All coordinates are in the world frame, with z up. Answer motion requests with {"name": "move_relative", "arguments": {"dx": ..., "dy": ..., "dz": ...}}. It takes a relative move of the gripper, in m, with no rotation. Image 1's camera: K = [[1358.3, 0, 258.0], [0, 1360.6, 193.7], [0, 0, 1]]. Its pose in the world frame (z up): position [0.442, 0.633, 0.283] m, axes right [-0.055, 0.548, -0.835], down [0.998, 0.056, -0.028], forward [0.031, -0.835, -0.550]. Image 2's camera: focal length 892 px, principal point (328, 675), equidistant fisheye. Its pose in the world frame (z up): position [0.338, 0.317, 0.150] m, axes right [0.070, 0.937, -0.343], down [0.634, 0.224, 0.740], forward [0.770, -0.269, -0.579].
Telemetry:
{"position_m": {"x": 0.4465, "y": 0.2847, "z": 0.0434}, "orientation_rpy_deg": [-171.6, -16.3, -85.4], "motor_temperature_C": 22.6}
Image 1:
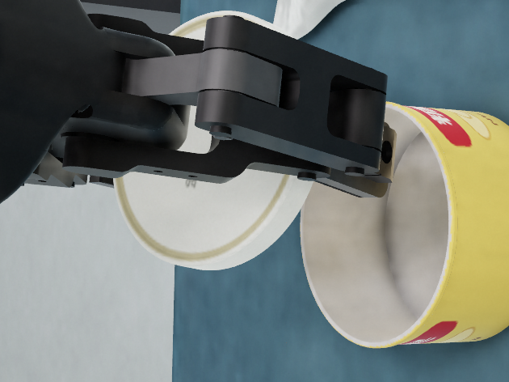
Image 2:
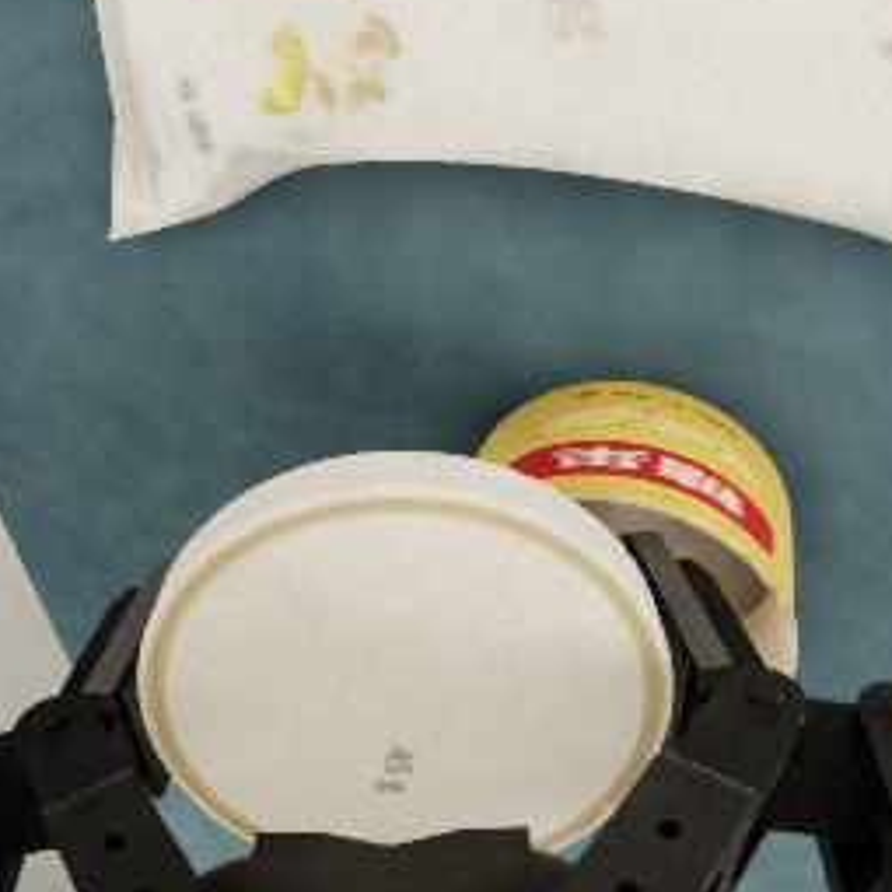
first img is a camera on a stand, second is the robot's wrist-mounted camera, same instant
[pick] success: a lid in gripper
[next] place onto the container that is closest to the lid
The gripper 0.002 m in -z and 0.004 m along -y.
{"name": "move_relative", "arguments": {"dx": 0.0000, "dy": -0.0040, "dz": -0.0020}}
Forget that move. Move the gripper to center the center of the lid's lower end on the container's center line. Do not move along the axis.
{"name": "move_relative", "arguments": {"dx": 0.0213, "dy": 0.0280, "dz": 0.0000}}
